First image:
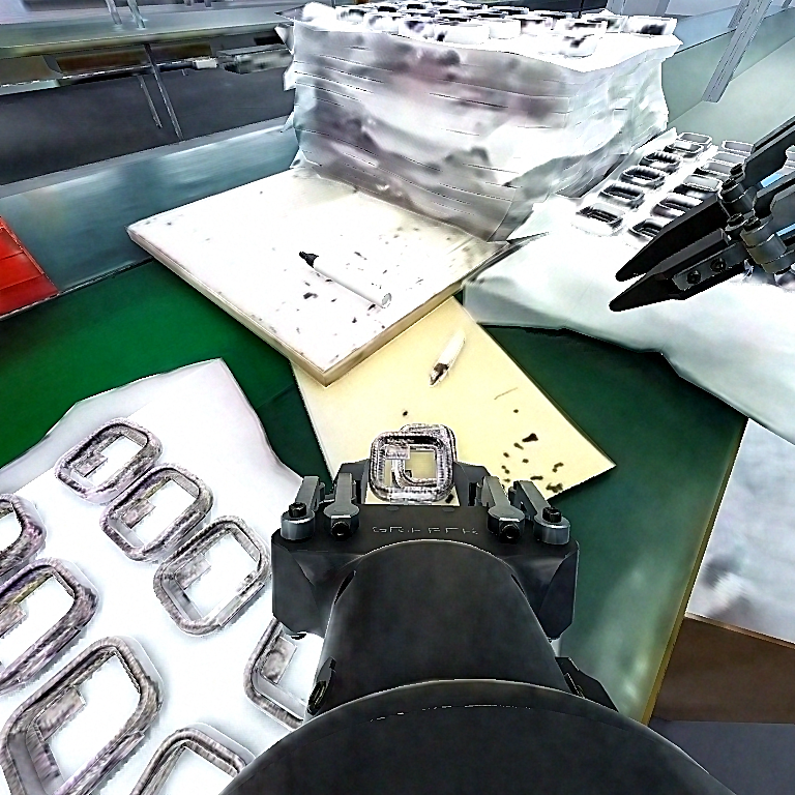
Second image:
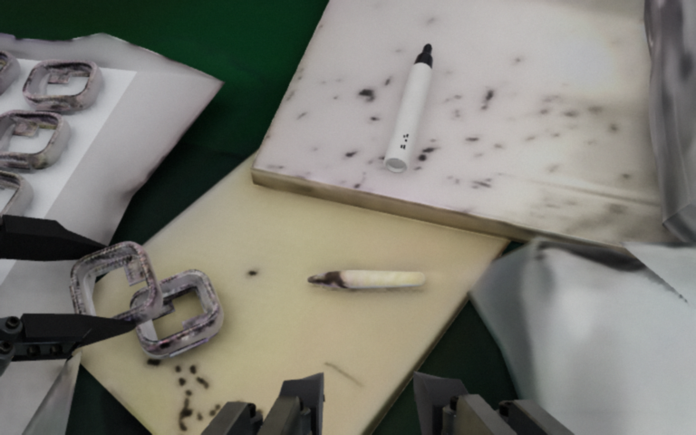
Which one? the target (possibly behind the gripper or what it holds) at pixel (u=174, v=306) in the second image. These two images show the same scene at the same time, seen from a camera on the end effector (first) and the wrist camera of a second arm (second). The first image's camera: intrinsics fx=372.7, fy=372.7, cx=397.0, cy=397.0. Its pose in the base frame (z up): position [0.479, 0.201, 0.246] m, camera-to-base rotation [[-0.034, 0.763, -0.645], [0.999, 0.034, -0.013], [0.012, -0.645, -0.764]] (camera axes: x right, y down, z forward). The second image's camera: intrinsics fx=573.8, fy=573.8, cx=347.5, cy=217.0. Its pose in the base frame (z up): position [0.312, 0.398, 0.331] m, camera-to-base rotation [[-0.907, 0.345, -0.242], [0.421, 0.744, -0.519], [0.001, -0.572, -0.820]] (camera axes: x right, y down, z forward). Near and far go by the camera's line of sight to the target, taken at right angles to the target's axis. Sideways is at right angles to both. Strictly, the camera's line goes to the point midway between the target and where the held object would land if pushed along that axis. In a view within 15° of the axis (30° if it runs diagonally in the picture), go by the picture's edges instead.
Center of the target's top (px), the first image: [426, 451]
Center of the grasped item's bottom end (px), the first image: [410, 469]
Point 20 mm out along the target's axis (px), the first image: [429, 434]
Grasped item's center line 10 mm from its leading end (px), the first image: [411, 461]
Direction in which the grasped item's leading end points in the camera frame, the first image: [-0.02, 0.63, 0.78]
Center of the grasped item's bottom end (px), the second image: [119, 291]
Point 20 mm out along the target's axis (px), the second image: [165, 289]
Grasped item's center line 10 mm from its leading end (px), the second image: [113, 283]
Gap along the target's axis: 16.6 mm
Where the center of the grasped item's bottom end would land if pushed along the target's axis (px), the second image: [129, 305]
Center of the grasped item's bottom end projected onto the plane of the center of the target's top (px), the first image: [409, 482]

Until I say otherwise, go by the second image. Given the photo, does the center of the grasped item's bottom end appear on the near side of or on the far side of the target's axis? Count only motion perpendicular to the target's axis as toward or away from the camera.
Far side

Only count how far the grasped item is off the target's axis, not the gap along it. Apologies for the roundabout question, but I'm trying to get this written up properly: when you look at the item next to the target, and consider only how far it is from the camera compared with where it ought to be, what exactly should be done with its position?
Move it closer to the camera

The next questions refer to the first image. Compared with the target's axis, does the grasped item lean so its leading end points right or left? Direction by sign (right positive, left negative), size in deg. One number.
0
